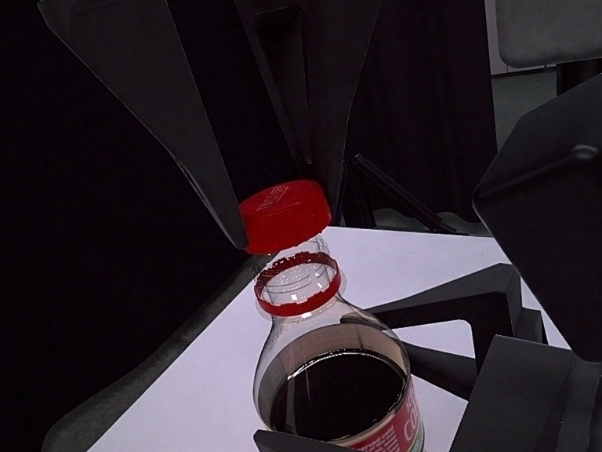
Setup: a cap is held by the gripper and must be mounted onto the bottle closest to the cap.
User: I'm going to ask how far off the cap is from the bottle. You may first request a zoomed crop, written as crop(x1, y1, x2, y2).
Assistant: crop(210, 150, 390, 330)
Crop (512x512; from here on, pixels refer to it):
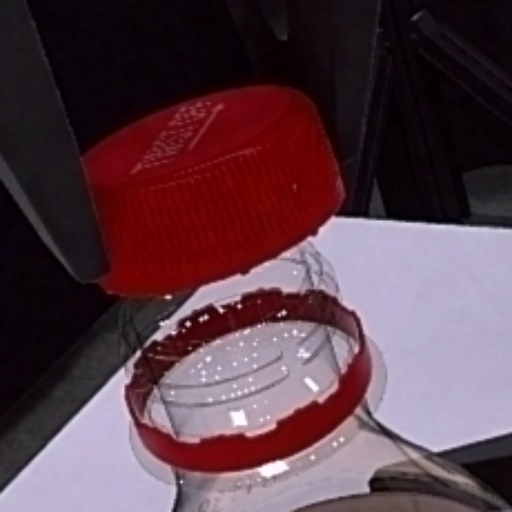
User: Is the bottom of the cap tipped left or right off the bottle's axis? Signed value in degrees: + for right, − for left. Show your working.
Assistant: Bottom at (219, 233)
10 mm back along its center line: (190, 153)
If it were straight, that would be at (193, 156)
The difference has a component of 1.9 px left
At about 9.08 px/mm, that's 1.9 / 9.08 = 0.2 mm
Its back end leans asin(0.2 / 10) = 1° that way, so its bottom points right
Answer: 1
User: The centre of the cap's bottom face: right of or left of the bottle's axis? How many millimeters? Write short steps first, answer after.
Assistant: Bottom at (219, 233), bottle at (215, 283)
Gap along the axis ≈ 7.0 mm
Pushed straight on, it lands at (237, 283)
Its miss has a component of 20.3 px right
Scale that way ≈ 8.6 px/mm
Offset = 20.3 / 8.6 = 2.4 mm
Answer: right, 2.4 mm
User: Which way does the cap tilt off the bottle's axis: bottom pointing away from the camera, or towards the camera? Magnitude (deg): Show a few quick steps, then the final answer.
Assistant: Bottom at (219, 233)
10 mm back along its center line: (190, 153)
If it were straight, that would be at (193, 156)
The difference has a component of 4.6 px away from the camera
At about 3.66 px/mm, that's 4.6 / 3.66 = 1.3 mm
Its back end leans asin(1.3 / 10) = 7° that way, so its bottom points towards the camera
Answer: towards, 7°
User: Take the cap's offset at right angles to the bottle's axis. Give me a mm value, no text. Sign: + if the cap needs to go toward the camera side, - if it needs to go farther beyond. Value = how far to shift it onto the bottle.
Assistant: -1.7
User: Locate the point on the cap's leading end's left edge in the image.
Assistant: (96, 279)
